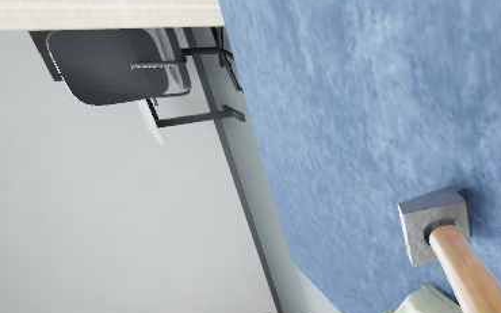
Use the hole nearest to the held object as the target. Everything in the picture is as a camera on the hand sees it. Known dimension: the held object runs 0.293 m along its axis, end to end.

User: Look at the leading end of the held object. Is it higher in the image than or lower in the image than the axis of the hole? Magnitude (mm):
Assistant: higher, 2 mm
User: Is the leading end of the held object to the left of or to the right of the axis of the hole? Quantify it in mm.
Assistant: left, 1 mm
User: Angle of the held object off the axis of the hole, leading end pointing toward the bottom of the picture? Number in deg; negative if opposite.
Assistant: +1
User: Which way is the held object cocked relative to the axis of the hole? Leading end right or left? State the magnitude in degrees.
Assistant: right, 2°
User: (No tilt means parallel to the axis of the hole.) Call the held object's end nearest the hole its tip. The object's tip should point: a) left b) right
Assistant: a
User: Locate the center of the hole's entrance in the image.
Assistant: (441, 232)
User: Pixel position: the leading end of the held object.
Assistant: (445, 237)
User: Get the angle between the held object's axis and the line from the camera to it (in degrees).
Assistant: 22°
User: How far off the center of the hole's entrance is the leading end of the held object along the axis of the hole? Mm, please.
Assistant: Can't tell exactly from this far: probably 2 to 34 mm. A closer look would settle it.
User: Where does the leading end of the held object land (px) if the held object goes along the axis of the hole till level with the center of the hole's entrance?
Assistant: (440, 230)
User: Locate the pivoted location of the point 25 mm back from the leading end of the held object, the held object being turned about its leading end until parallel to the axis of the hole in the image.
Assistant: (452, 248)
